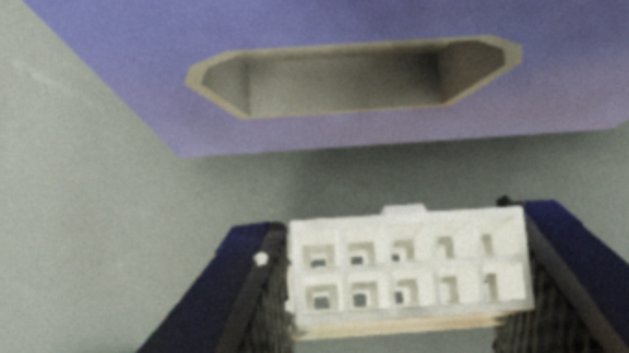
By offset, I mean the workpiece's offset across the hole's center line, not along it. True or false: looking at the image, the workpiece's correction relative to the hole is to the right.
False
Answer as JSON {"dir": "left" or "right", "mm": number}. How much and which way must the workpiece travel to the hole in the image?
{"dir": "left", "mm": 3}
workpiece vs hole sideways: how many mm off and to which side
3 mm, right
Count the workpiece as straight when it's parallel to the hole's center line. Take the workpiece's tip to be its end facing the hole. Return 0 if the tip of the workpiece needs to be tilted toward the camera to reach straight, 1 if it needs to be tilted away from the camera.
0
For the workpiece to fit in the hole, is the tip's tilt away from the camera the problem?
Yes
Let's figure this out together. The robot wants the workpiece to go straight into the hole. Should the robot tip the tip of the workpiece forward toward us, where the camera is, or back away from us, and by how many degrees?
Forward toward us, 5 degrees.
